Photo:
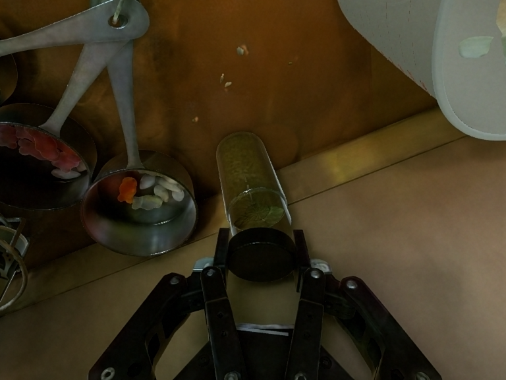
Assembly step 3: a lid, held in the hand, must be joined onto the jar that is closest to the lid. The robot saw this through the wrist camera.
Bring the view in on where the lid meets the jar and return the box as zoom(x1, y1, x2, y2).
zoom(140, 160, 290, 310)
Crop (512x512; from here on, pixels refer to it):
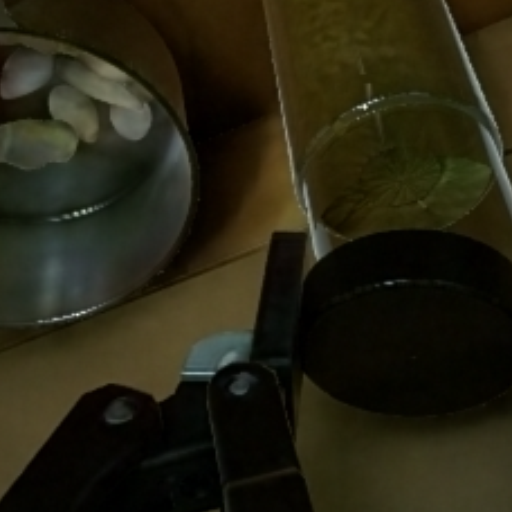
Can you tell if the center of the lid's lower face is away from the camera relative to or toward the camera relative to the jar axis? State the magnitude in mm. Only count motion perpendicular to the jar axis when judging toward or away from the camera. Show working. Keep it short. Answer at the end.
Leading end at (413, 302), jar at (402, 181)
Gap along the axis ≈ 19.1 mm
Pushed straight on, it lands at (394, 228)
Its miss has a component of 42.7 px away from the camera
Scale that way ≈ 3.15 px/mm
Offset = 42.7 / 3.15 = 13.6 mm
=> away, 13.6 mm
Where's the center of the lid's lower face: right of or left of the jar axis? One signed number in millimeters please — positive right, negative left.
-4.2
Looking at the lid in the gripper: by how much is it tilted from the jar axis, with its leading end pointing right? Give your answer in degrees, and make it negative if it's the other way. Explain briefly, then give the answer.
Leading end at (413, 302)
10 mm back along its center line: (414, 346)
If it were straight, that would be at (425, 345)
The difference has a component of 10.6 px left
At about 5.28 px/mm, that's 10.6 / 5.28 = 2.0 mm
Its rear end leans asin(2.0 / 10) = 12° that way, so its leading end points right
=> 12
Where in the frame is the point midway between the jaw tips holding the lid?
(413, 266)
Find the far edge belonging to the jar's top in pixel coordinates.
(417, 237)
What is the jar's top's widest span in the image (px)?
185 px
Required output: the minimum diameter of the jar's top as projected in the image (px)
123 px
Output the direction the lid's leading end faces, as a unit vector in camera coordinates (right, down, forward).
[0.01, -0.67, 0.74]
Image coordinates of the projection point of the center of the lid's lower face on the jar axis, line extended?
(423, 255)
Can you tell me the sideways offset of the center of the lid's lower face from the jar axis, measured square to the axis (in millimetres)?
14.2 mm
